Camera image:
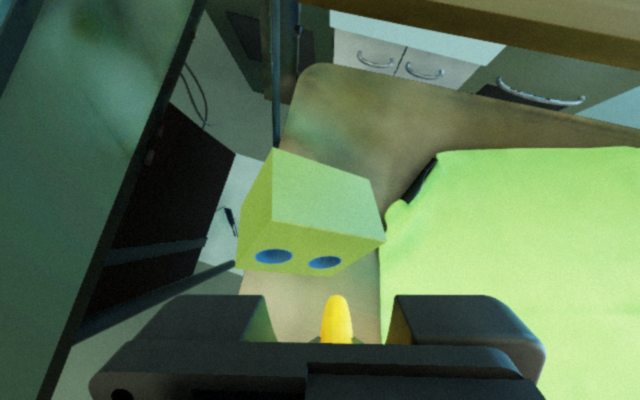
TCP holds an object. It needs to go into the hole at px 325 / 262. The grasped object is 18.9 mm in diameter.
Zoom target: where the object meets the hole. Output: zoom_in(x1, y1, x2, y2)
zoom_in(270, 240, 400, 370)
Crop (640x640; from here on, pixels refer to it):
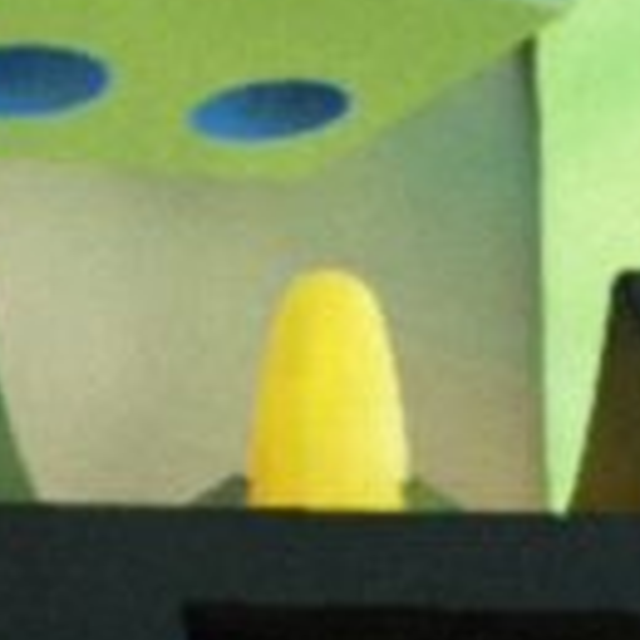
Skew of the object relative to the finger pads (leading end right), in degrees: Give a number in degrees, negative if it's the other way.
1.9
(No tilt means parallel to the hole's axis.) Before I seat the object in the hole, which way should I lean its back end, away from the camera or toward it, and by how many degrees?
Toward the camera, by 14.1 degrees.
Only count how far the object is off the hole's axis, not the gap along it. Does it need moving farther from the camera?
No.
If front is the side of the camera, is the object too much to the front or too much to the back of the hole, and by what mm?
Too much to the back, 11.4 mm.
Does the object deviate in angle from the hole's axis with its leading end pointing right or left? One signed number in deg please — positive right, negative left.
9.0
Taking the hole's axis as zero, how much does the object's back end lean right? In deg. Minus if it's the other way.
-9.0
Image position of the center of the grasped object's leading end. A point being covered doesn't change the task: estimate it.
(329, 270)
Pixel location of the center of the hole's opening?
(270, 111)
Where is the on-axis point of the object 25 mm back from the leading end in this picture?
(326, 498)
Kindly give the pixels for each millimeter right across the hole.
7.9
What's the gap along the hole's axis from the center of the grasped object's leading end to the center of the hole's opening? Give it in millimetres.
17.3 mm
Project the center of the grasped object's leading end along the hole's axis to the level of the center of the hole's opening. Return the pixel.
(310, 137)
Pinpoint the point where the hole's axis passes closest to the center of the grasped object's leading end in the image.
(287, 252)
